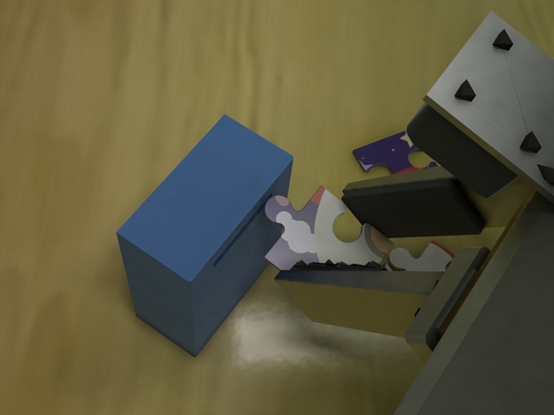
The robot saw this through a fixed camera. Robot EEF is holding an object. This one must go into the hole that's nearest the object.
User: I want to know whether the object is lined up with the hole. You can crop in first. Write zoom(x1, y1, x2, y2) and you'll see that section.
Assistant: zoom(140, 70, 400, 330)
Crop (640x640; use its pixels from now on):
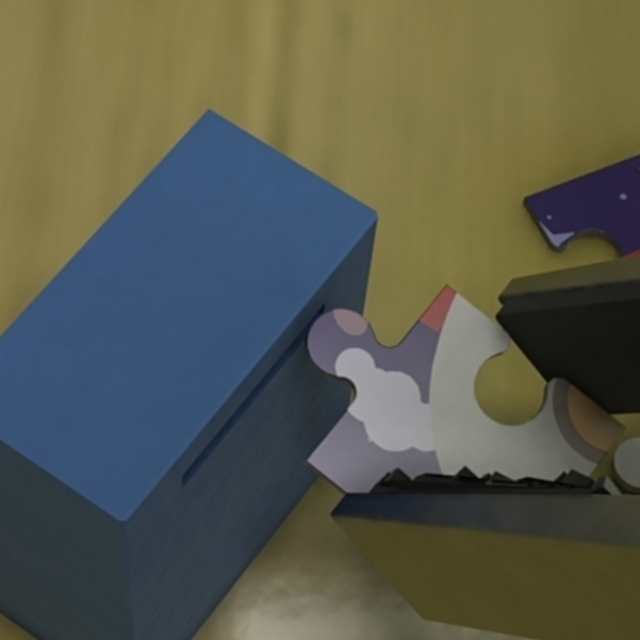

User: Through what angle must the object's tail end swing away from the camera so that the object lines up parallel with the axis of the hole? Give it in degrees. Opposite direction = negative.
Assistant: -12

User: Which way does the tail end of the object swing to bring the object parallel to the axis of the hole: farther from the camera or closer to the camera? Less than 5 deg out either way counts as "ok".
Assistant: closer

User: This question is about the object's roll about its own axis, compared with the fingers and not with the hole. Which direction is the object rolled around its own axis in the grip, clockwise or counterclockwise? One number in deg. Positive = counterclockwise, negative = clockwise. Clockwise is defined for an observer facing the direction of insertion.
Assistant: 12

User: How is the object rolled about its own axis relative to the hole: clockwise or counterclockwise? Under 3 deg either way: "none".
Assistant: counterclockwise

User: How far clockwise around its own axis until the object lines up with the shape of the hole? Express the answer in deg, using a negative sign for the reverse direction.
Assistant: 13

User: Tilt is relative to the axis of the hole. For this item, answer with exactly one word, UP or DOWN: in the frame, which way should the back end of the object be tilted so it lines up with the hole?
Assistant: UP

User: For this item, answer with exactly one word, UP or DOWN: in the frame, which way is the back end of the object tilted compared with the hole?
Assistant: DOWN

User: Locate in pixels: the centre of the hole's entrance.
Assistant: (255, 393)

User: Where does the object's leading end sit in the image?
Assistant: (313, 322)

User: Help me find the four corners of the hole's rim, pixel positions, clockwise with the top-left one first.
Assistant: (325, 302), (323, 316), (181, 489), (181, 476)

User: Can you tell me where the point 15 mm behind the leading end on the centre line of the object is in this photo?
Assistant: (402, 394)

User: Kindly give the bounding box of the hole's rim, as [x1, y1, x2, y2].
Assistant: [181, 302, 325, 489]

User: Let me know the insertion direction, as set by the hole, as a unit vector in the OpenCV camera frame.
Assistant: [-0.82, -0.52, 0.23]

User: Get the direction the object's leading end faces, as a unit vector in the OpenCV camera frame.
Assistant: [-0.78, -0.62, 0.02]

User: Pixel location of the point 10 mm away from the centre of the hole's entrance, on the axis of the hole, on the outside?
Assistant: (317, 434)

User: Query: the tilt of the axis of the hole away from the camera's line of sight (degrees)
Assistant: 75

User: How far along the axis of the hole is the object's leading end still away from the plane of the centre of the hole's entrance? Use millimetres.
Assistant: 1.3 mm

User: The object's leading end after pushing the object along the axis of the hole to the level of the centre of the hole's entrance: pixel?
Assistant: (304, 317)

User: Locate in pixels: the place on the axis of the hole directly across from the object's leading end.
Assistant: (263, 399)
